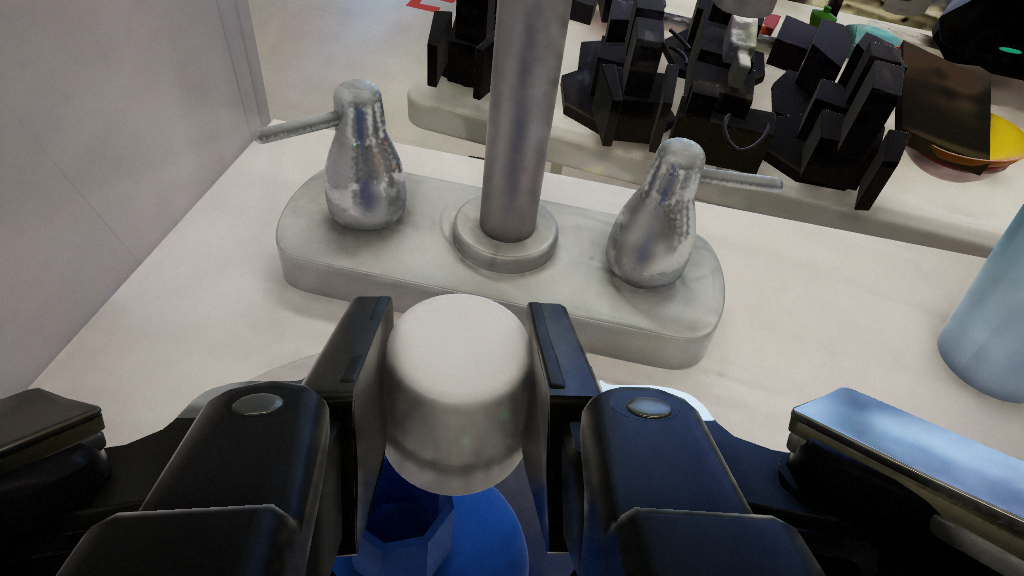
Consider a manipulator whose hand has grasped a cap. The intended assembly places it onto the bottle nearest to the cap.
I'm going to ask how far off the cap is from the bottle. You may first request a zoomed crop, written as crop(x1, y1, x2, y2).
crop(240, 186, 630, 576)
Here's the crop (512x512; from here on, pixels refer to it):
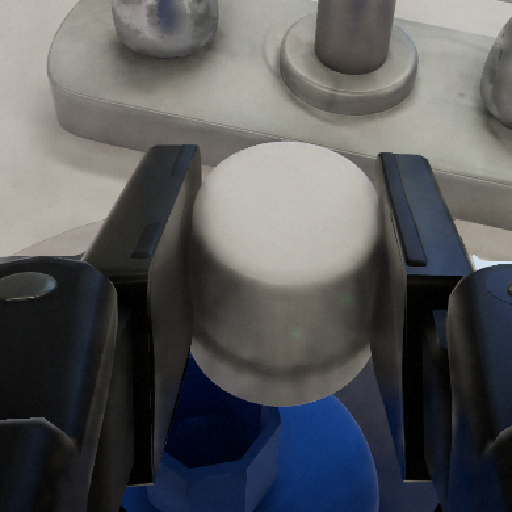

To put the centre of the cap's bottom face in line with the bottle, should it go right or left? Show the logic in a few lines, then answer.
Lower end at [282, 316], bottle at [208, 407]
Gap along the axis ≈ 14.2 mm
Pushed straight on, it lands at [279, 370]
Its miss has a component of 70.9 px right
Scale that way ≈ 7.21 px/mm
Offset = 70.9 / 7.21 = 9.8 mm
Final answer: left

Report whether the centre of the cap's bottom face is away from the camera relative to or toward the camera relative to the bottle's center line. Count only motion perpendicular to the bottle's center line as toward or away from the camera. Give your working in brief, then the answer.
Lower end at [282, 316], bottle at [208, 407]
Gap along the axis ≈ 14.2 mm
Pushed straight on, it lands at [279, 370]
Its miss has a component of 34.3 px away from the camera
Scale that way ≈ 6.6 px/mm
Offset = 34.3 / 6.6 = 5.2 mm
Final answer: away
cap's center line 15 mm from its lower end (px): [286, 248]
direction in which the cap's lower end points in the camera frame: [-0.10, 0.69, 0.72]
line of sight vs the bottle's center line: 27 deg
